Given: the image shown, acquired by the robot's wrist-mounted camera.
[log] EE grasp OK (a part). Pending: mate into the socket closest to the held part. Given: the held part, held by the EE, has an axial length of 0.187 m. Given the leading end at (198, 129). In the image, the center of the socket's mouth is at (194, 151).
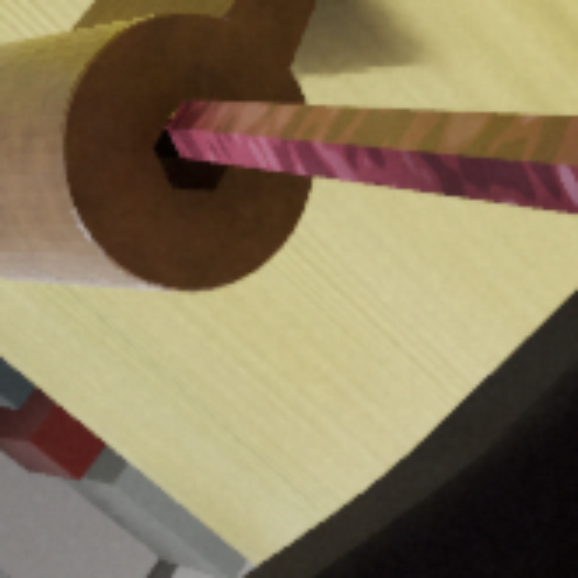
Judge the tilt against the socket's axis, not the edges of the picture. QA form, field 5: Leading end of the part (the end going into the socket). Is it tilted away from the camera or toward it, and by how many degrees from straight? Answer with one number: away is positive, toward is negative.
11.8°

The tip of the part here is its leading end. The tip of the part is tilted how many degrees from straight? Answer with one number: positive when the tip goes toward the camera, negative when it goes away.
-11.8°

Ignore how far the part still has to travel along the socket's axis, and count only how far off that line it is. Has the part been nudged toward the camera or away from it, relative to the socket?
Toward it

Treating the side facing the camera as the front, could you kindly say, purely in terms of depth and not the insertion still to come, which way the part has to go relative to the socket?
Toward the back

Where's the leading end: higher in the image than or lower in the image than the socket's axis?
higher

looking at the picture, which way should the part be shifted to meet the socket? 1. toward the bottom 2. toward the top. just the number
1

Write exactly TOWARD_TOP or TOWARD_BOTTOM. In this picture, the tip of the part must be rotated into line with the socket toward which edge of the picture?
TOWARD_BOTTOM

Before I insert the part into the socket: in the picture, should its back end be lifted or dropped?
Lifted

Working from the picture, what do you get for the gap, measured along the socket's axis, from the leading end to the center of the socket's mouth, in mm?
3 mm

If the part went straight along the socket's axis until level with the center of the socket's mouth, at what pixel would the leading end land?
(186, 130)

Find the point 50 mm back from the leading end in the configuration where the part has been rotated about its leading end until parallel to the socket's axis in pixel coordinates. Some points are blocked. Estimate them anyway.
(450, 110)
